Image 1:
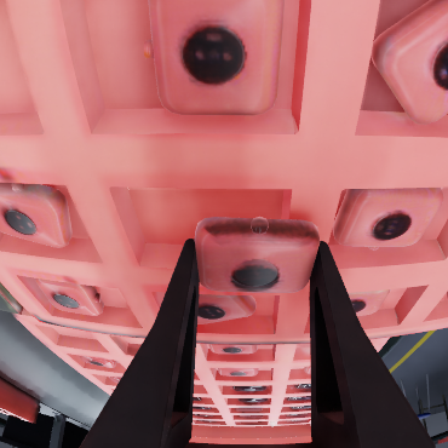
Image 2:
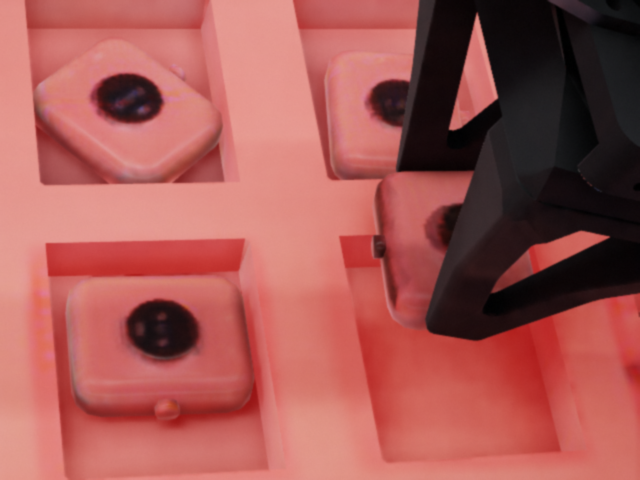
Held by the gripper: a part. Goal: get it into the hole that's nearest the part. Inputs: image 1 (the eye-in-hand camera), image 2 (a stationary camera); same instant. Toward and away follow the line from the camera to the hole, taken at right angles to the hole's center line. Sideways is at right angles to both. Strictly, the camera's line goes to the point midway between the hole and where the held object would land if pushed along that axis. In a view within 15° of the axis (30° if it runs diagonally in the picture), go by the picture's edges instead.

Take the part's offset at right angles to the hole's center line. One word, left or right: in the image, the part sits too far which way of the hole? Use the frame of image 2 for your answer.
left
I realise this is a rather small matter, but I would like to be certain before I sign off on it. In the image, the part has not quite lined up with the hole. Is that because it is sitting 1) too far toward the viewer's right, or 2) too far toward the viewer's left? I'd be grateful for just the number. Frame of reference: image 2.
2
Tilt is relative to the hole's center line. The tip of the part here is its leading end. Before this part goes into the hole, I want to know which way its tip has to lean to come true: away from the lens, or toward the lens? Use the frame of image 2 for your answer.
Toward the lens
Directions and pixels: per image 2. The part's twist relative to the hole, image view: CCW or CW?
CW
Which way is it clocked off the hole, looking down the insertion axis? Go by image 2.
Clockwise
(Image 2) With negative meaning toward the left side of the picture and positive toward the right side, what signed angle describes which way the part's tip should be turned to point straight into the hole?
-3°
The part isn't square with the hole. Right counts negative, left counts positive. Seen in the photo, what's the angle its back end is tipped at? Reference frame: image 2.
3°
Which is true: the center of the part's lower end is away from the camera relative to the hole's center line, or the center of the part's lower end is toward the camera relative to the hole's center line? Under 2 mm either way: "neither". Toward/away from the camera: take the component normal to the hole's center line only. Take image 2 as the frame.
away
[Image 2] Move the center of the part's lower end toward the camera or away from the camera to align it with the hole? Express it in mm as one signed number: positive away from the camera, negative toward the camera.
-16.2
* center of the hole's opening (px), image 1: [204, 234]
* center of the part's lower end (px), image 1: [255, 249]
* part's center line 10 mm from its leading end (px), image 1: [255, 272]
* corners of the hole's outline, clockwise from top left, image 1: [108, 185], [294, 188], [282, 270], [138, 266]
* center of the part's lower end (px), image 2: [450, 257]
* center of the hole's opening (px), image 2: [459, 340]
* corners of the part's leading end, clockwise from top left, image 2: [368, 188], [507, 186], [536, 330], [390, 334]
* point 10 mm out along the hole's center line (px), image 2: [470, 317]
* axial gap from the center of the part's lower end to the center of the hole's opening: 6.7 mm
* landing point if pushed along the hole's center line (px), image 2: [444, 273]
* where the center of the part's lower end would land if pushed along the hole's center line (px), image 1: [255, 234]
